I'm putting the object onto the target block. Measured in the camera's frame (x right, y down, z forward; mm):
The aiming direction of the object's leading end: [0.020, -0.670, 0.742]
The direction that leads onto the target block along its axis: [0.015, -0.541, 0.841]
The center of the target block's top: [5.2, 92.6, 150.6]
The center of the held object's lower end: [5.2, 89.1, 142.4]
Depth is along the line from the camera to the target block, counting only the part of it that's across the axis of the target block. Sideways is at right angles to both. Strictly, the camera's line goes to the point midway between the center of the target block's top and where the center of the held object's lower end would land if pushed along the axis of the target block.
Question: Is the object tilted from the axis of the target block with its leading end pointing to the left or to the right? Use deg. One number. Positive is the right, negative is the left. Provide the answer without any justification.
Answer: 1

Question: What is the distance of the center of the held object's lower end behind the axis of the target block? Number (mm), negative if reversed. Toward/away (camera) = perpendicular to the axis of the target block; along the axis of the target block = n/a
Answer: -7.4

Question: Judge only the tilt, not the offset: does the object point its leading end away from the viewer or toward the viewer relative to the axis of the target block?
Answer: Toward
